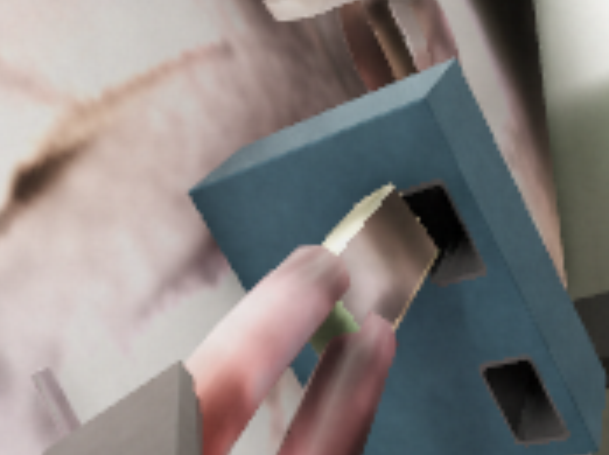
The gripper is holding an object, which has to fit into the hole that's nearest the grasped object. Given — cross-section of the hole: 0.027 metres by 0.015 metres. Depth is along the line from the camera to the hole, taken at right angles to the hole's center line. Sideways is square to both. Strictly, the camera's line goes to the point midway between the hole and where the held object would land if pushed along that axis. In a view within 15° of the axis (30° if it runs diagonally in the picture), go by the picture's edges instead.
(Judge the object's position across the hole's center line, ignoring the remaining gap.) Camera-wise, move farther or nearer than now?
Farther

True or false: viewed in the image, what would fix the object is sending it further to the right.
True

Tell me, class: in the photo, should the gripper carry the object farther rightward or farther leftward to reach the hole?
It should carry it farther rightward.

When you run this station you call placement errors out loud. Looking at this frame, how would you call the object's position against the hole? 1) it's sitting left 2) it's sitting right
1

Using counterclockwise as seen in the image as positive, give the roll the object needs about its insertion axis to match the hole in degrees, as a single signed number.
-11

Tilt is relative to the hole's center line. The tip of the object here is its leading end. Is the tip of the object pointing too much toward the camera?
No

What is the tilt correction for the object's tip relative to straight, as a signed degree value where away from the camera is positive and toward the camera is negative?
-3°

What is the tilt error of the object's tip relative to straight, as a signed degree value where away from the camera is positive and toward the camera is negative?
+3°

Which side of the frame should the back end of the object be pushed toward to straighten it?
Left

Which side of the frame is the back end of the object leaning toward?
Right

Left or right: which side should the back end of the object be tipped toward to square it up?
Left
